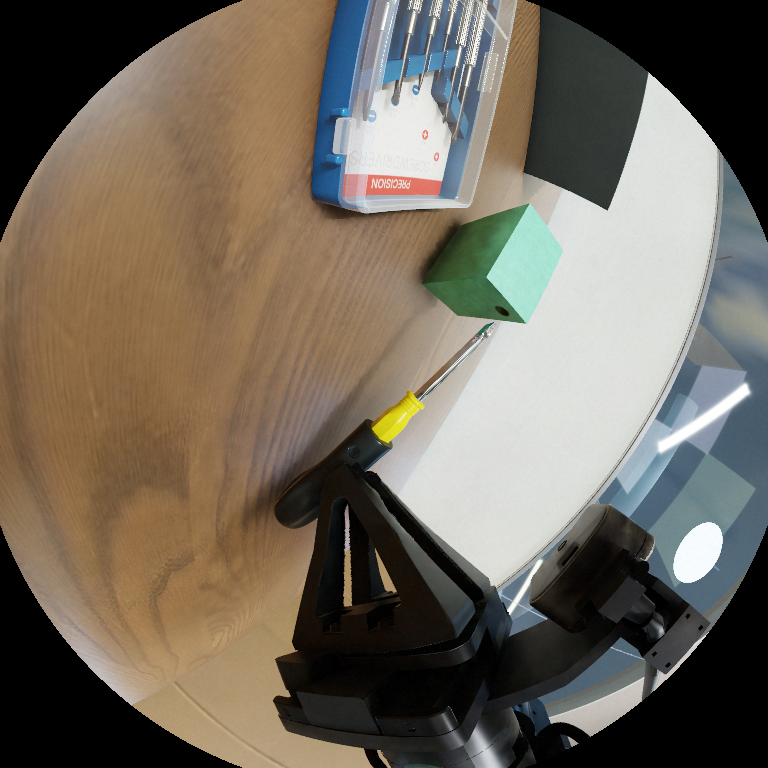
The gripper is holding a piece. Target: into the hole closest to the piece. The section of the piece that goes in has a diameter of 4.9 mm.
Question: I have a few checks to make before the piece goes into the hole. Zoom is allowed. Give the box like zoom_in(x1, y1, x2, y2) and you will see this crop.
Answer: zoom_in(420, 270, 530, 380)
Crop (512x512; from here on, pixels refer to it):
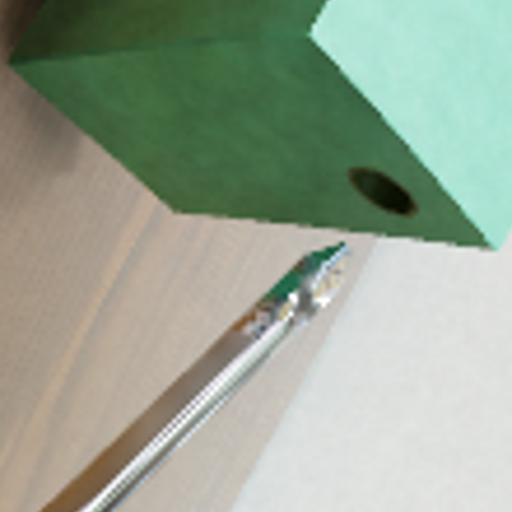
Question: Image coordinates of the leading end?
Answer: (347,246)
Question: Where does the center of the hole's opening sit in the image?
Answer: (382,191)
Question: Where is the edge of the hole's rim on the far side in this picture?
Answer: (376,203)
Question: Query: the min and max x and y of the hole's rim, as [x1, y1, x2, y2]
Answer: [352, 169, 413, 213]
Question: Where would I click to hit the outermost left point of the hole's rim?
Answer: (352,173)
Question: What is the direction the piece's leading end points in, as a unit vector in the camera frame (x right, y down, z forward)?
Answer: [0.71, -0.69, -0.16]
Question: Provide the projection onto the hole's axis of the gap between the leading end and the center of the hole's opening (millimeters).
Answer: 6.8
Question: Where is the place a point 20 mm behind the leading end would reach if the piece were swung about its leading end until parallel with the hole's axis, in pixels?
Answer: (241,423)
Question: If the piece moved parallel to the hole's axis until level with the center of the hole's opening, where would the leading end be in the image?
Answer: (380,190)
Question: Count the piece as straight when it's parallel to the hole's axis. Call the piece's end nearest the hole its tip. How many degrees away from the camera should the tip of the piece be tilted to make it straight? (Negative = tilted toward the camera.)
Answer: 5°
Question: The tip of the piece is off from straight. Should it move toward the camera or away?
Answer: away
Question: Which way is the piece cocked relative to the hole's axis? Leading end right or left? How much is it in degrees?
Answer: 14° right
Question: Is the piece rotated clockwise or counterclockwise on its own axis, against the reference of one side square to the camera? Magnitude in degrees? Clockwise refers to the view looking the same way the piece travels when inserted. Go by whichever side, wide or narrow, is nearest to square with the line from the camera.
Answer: Unclear from this view: probably between 66° clockwise and 23° clockwise. I'd look again from closer, or from another side.
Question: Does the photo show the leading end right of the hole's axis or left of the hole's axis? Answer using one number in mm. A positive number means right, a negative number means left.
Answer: -0.3
